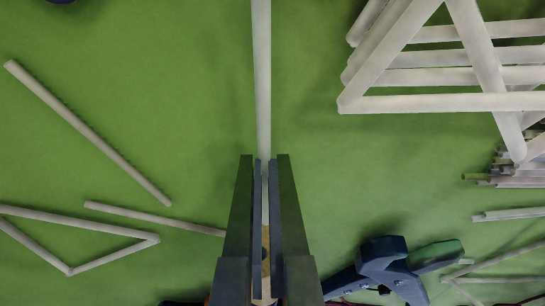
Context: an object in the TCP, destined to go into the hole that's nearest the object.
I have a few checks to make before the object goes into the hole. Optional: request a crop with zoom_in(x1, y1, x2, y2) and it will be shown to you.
zoom_in(210, 160, 310, 260)
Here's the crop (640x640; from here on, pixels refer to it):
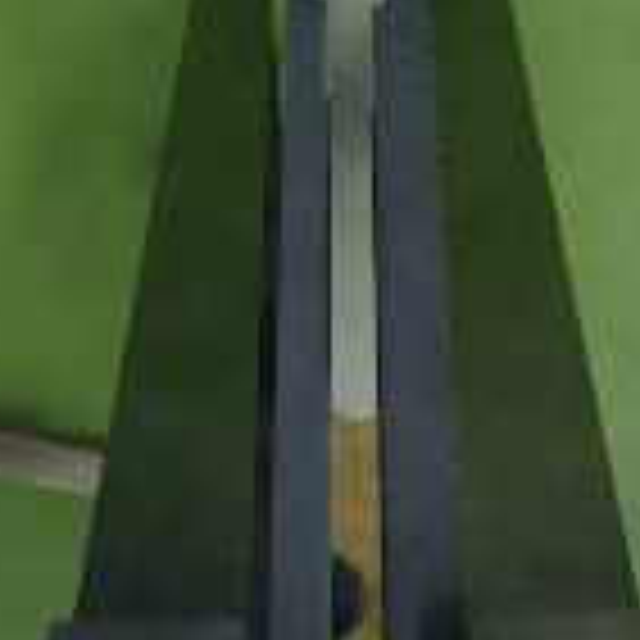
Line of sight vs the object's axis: 28°
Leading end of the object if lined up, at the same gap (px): (302, 487)
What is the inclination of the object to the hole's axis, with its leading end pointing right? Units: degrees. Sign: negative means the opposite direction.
-1
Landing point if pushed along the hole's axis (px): (364, 513)
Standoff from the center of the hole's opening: 1.82 cm
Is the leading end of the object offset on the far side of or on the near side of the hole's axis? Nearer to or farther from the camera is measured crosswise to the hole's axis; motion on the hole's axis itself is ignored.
Far side
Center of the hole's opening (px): (315, 599)
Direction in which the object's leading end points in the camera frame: [-0.01, 0.65, 0.76]
